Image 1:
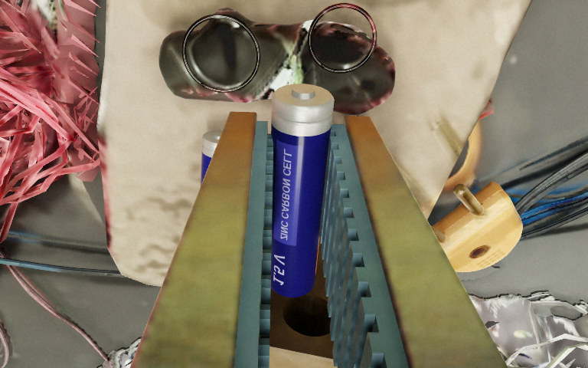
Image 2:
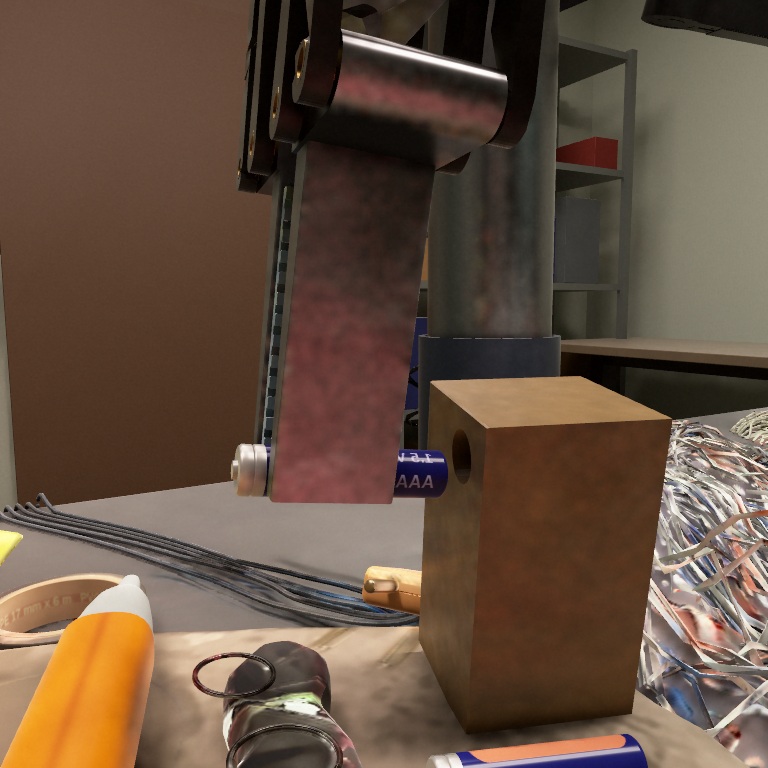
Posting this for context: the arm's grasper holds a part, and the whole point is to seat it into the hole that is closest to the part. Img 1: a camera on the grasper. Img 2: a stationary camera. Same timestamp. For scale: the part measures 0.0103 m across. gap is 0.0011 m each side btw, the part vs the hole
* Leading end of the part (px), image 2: [439, 474]
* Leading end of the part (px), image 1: [291, 281]
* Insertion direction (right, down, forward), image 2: [0.97, -0.03, 0.23]
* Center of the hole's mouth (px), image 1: [310, 314]
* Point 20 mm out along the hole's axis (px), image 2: [375, 461]
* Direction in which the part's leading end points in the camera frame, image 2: [0.94, 0.06, 0.33]
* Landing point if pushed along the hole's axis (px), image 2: [469, 472]
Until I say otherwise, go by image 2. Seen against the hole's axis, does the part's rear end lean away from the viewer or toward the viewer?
Toward
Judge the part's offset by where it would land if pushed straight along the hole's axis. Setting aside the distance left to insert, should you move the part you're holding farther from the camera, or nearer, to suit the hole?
Farther
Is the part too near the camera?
Yes
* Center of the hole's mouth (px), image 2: [461, 456]
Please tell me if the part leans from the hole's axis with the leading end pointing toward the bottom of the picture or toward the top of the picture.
Down
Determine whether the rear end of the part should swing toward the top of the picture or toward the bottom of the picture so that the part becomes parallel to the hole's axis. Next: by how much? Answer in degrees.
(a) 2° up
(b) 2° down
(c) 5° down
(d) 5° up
c
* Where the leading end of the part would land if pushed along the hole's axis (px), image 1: [287, 304]
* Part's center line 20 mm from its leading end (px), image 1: [296, 208]
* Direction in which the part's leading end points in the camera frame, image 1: [-0.05, 0.83, 0.56]
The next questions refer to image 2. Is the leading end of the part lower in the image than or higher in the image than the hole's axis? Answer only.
Lower
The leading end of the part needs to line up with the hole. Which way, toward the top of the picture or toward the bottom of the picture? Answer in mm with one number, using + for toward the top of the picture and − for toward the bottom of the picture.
3.6
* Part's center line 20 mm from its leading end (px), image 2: [351, 472]
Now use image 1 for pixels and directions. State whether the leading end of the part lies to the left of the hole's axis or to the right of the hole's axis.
Left
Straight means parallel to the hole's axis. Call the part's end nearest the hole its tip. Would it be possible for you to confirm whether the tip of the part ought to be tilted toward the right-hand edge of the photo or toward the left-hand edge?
It ought to be tilted toward the left-hand edge.
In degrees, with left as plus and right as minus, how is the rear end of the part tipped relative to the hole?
+4°
